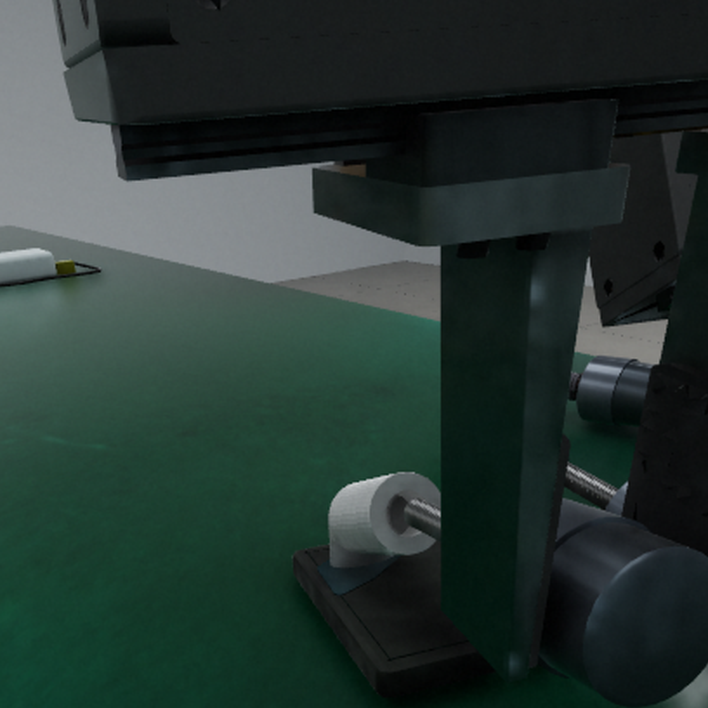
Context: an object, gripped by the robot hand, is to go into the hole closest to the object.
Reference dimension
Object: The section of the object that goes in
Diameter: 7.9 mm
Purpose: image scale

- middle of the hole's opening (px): (408, 513)
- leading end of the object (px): (416, 512)
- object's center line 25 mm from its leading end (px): (461, 534)
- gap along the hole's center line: 0.6 cm
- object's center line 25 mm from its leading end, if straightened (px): (458, 508)
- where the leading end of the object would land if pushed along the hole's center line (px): (407, 513)
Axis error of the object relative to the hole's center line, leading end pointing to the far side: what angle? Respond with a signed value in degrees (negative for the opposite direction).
-1
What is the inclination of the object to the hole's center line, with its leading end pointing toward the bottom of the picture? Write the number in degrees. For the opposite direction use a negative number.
-15
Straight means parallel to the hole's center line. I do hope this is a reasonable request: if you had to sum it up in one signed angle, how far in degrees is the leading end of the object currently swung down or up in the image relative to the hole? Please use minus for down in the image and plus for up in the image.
+15°
